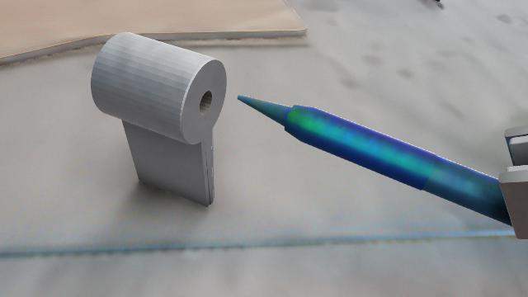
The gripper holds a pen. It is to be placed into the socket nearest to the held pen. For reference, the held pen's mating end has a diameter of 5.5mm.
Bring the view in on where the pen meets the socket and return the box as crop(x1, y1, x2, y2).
crop(180, 20, 320, 160)
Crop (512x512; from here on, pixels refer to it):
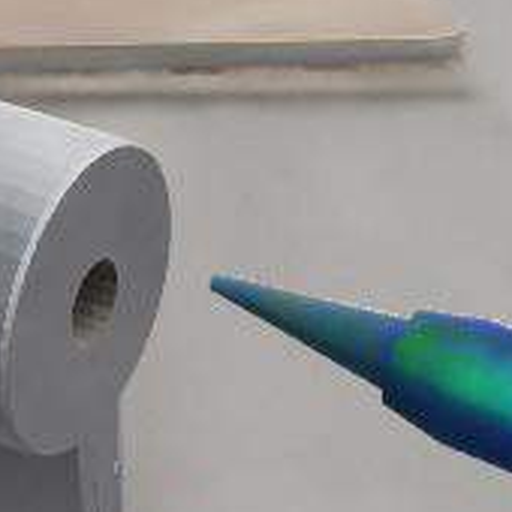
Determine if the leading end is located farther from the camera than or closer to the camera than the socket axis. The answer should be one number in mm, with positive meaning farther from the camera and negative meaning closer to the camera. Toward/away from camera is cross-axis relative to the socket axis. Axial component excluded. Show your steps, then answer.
Leading end at (213, 281), socket at (94, 302)
Gap along the axis ≈ 12.2 mm
Pushed straight in, it lands at (94, 243)
Its miss has a component of 18.6 px closer to the camera
Scale that way ≈ 4.67 px/mm
Offset = 18.6 / 4.67 = 4.0 mm
=> -4.0
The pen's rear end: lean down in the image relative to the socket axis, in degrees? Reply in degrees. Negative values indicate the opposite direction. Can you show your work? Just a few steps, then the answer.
Leading end at (213, 281)
20 mm back along its center line: (418, 362)
If it were straight, that would be at (422, 349)
The difference has a component of 14.1 px down in the image
At about 11.73 px/mm, that's 14.1 / 11.73 = 1.2 mm
Its rear end leans asin(1.2 / 20) = 3° that way, so its leading end points up in the image
=> 3
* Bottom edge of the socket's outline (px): (81, 346)
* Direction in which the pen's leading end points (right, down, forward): [-0.89, -0.38, 0.24]
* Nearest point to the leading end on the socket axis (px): (210, 341)
